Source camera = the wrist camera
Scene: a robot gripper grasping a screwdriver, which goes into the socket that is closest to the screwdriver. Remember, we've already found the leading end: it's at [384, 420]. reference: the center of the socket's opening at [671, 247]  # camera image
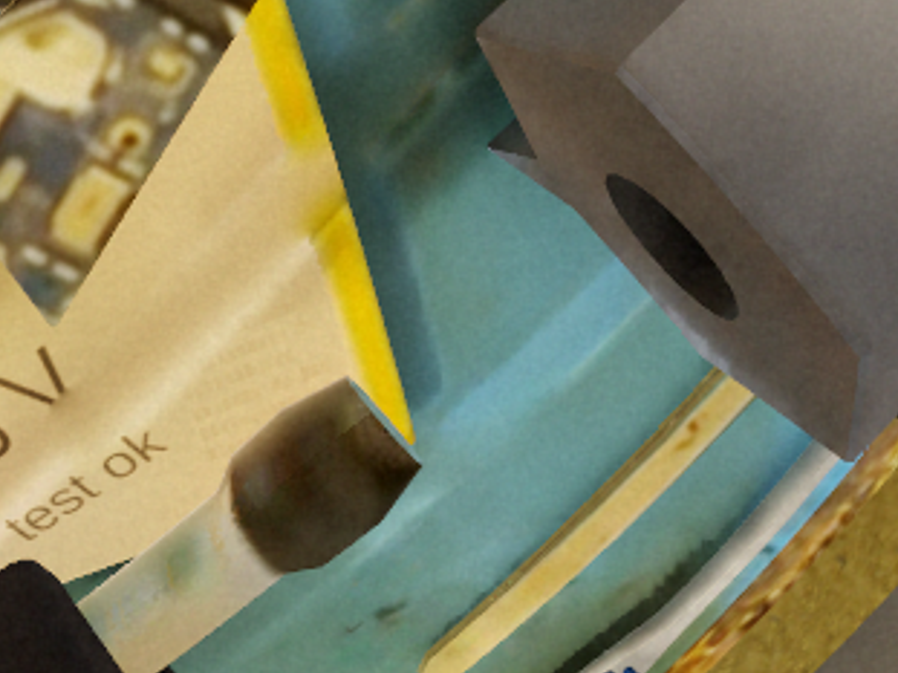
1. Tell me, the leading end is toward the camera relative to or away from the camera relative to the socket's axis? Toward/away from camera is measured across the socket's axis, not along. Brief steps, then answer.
Leading end at [384, 420], socket at [671, 247]
Gap along the axis ≈ 25.5 mm
Pushed straight in, it lands at [633, 192]
Its miss has a component of 9.1 px toward the camera
Scale that way ≈ 3.03 px/mm
Offset = 9.1 / 3.03 = 3.0 mm
So: toward
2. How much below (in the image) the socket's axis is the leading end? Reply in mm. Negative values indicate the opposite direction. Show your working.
Leading end at [384, 420], socket at [671, 247]
Gap along the axis ≈ 25.5 mm
Pushed straight in, it lands at [633, 192]
Its miss has a component of 66.1 px up in the image
Scale that way ≈ 12.92 px/mm
Offset = 66.1 / 12.92 = 5.1 mm
So: -5.1
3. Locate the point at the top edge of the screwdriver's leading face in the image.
[343, 371]
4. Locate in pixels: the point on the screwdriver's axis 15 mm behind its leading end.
[235, 545]
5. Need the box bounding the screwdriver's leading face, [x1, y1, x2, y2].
[343, 372, 426, 468]
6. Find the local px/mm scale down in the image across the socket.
12.7
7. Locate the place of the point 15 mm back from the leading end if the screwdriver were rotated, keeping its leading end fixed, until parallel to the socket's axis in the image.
[235, 544]
